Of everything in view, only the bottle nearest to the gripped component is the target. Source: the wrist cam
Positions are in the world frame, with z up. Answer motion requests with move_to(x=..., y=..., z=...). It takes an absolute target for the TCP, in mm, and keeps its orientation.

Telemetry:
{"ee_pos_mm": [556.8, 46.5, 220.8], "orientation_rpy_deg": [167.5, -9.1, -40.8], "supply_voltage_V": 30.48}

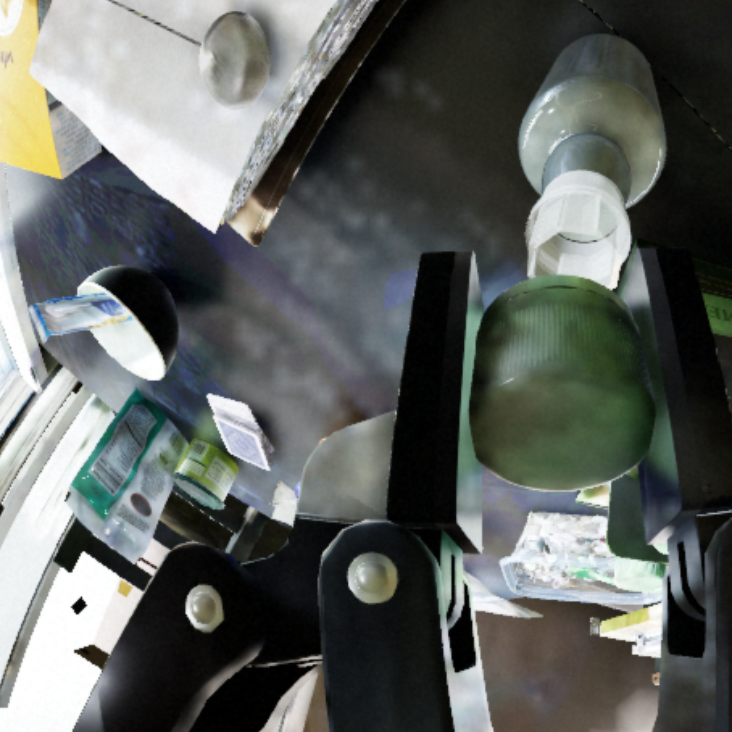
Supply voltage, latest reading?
30.48 V

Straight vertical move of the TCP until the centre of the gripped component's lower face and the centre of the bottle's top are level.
move_to(x=556.8, y=46.5, z=191.4)
